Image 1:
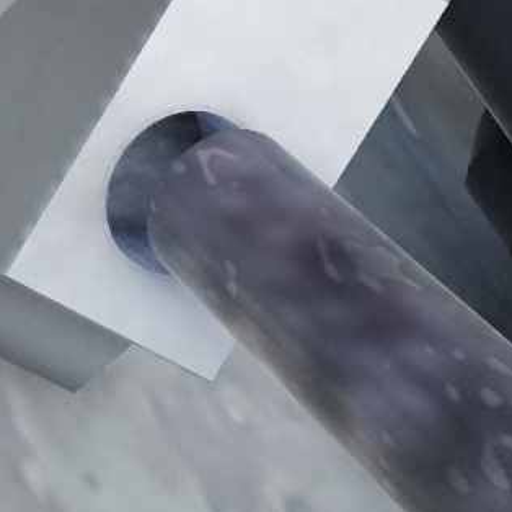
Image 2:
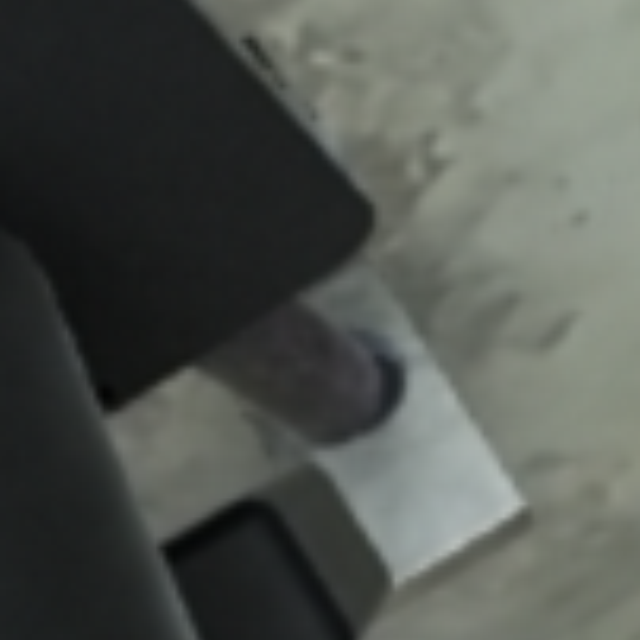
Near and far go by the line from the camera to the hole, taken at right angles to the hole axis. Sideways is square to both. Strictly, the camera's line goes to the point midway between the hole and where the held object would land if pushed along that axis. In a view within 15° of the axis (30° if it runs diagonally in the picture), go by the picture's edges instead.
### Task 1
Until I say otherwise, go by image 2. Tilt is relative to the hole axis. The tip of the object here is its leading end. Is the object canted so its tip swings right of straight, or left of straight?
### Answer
Right
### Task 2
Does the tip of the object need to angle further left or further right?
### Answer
Further left
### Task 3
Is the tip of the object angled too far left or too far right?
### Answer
Too far right
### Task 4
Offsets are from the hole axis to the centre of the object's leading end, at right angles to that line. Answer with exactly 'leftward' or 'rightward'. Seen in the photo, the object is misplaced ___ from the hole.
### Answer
leftward
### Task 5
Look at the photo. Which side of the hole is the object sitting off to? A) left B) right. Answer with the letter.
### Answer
A
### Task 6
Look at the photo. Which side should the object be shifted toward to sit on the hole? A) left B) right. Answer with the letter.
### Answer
B
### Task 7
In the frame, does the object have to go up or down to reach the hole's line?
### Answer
It has to go up in the frame.
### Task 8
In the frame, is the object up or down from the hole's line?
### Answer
It's down from the line in the frame.
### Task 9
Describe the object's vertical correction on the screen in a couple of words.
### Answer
Move it up
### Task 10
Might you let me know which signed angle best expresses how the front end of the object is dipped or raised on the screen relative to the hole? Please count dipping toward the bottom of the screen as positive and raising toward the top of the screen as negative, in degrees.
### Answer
+3°
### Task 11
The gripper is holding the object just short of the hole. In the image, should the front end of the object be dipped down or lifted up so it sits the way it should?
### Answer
up
